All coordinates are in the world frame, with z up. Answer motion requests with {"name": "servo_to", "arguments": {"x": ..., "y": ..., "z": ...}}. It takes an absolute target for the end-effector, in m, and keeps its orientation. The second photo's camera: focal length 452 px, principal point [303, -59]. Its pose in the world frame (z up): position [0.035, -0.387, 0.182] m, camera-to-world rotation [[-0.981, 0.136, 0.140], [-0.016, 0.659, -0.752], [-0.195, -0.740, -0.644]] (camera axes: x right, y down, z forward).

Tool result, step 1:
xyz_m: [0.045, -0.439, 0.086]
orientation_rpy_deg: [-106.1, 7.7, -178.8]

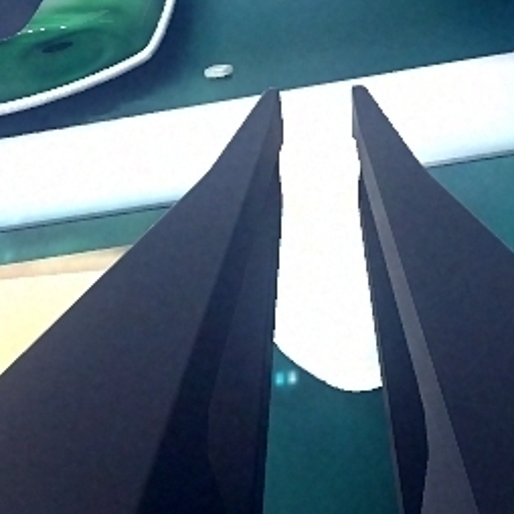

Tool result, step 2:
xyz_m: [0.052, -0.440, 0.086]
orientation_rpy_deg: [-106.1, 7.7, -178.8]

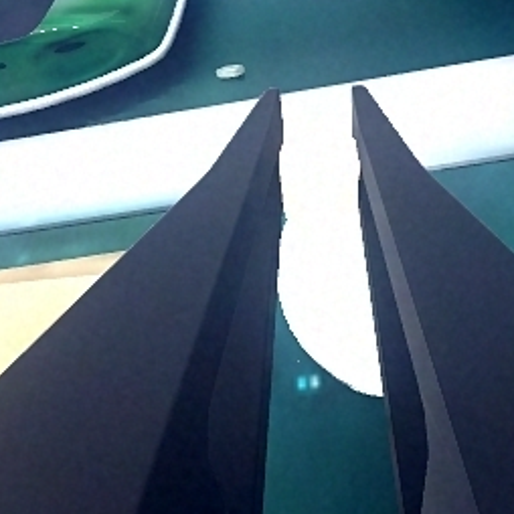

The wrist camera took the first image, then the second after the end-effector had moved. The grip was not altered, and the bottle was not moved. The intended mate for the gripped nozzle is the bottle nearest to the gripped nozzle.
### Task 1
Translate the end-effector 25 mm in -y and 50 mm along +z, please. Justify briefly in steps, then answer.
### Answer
Now at [0.052, -0.440, 0.086]
Move by [0.000, -0.025, 0.050]
x: 0.052 + 0.000 = 0.052
y: -0.440 - 0.025 = -0.465
z: 0.086 + 0.050 = 0.136
So: {"name": "servo_to", "arguments": {"x": 0.052, "y": -0.465, "z": 0.136}}
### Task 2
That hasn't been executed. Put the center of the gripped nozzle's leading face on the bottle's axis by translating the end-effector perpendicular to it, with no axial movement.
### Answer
{"name": "servo_to", "arguments": {"x": 0.046, "y": -0.436, "z": 0.086}}
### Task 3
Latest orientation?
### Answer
[-106.1, 7.7, -178.8]
